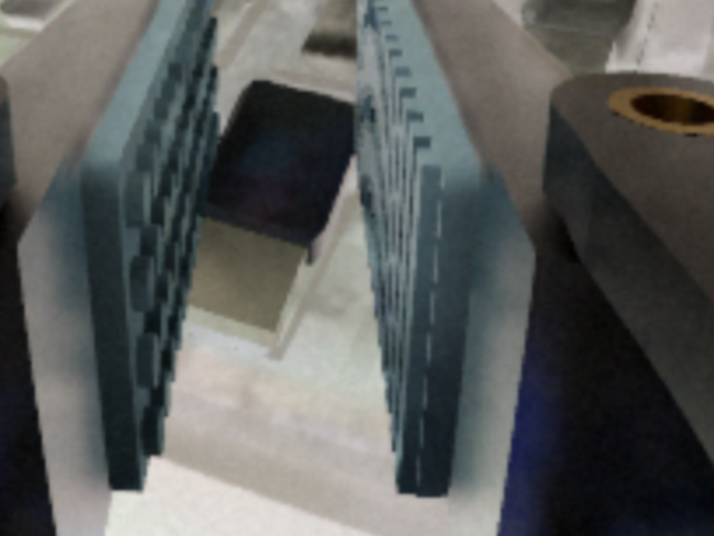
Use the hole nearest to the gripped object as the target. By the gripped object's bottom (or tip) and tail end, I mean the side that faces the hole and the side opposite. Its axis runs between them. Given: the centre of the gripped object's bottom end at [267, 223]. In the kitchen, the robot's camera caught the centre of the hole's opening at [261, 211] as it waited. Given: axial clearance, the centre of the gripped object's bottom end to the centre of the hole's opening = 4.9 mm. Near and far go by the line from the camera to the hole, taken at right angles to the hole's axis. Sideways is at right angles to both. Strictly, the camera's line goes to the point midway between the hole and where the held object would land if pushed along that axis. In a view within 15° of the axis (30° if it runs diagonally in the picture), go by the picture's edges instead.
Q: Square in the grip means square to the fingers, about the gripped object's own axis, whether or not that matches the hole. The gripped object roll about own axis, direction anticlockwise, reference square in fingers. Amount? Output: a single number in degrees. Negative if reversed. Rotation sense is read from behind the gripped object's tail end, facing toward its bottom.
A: -18
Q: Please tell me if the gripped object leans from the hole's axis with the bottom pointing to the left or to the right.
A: left
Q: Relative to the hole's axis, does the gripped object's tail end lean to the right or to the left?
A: right
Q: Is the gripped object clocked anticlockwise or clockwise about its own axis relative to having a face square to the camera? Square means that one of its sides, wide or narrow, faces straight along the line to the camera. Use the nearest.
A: clockwise
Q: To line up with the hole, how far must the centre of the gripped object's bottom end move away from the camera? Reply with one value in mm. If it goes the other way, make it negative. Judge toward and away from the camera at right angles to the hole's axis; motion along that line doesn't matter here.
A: 6
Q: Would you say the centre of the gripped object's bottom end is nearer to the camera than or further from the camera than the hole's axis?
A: nearer
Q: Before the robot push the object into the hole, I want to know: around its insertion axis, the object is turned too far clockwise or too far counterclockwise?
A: Too far counterclockwise
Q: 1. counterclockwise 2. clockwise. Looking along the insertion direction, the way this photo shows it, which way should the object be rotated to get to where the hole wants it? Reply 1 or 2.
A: 2
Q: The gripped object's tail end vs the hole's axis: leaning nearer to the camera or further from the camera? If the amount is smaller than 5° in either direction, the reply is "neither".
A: nearer
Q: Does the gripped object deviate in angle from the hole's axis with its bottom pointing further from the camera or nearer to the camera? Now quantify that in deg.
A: further, 11°
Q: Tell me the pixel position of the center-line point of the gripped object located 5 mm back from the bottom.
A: [266, 200]
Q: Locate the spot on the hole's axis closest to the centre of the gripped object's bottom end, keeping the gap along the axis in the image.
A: [249, 186]
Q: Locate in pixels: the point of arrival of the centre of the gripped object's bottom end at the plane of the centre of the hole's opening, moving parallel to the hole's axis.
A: [279, 248]
